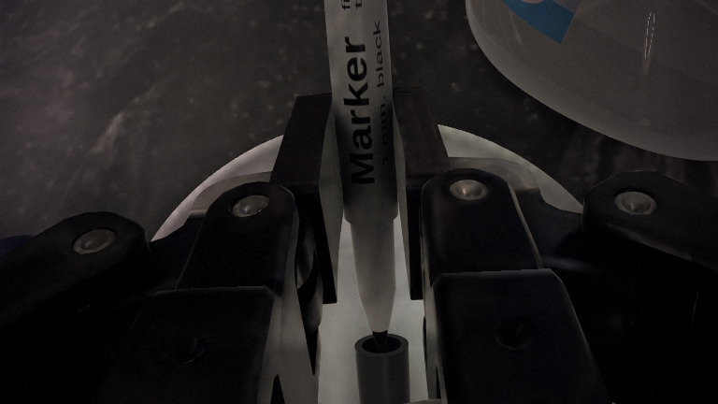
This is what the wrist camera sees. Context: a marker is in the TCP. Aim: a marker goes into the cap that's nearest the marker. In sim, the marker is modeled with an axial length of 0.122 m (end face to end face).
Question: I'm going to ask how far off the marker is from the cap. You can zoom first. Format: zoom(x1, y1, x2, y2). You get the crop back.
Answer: zoom(280, 184, 500, 404)
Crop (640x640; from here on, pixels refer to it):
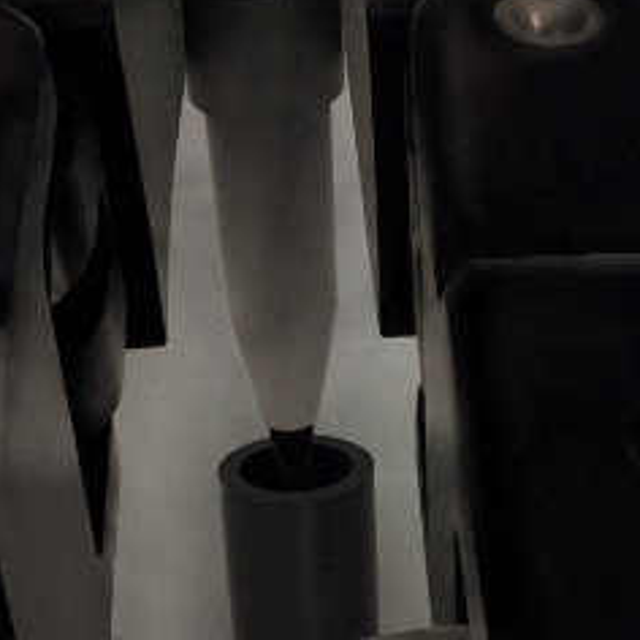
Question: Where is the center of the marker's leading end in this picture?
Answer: (295, 484)
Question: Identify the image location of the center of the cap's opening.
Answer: (295, 467)
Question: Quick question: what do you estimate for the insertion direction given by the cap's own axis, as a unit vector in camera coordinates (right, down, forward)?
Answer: [0.06, 0.98, 0.21]
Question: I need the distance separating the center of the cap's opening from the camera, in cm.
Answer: 15.7 cm
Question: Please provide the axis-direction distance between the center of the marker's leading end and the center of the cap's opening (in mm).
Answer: 3 mm
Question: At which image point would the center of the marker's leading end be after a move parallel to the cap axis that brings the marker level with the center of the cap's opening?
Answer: (297, 520)
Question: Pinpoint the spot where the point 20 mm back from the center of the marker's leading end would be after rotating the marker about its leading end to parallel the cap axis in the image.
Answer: (280, 235)
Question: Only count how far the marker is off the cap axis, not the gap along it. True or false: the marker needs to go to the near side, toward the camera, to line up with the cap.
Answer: False
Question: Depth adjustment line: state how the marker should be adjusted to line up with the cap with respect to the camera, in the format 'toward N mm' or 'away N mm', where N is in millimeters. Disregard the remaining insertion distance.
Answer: away 10 mm
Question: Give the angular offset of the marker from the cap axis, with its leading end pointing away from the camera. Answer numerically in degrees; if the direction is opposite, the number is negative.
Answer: 15
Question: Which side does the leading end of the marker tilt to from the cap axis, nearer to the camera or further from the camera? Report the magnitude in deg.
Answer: Further, 15°
